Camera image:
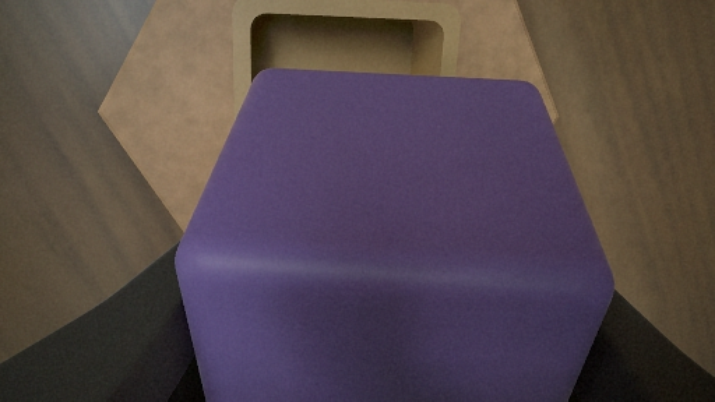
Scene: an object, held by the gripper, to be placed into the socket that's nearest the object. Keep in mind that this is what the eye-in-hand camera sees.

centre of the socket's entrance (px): [346, 115]
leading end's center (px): [388, 182]
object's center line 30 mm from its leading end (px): [384, 323]
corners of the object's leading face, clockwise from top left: [257, 62], [538, 76], [491, 277], [274, 263]
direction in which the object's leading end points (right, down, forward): [0.06, -0.61, 0.79]
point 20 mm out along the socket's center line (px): [364, 134]
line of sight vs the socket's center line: 15°
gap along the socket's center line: 42 mm
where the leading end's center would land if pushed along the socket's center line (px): [345, 127]
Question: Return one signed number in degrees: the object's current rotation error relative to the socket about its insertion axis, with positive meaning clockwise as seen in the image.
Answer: -2
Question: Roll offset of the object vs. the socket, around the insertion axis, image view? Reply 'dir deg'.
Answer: ccw 2
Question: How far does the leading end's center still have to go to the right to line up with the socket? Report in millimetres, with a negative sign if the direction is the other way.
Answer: 0
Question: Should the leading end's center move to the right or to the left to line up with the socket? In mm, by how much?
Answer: 0 mm
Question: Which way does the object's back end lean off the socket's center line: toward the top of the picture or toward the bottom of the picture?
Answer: down
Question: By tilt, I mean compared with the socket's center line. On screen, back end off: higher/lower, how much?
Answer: Lower, 18°
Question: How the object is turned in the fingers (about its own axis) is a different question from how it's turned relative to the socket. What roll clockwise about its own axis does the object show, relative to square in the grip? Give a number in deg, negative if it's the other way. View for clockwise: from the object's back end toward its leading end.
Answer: -2
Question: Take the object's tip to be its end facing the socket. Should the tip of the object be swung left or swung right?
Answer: It should be swung left.
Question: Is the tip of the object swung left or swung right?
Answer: It's swung right.
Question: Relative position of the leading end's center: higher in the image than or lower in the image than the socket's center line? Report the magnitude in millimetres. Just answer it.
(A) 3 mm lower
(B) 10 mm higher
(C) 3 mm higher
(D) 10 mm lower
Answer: A
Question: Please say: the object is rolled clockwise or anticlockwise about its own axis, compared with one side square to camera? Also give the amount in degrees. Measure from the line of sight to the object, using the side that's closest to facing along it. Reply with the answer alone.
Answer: clockwise, 2°
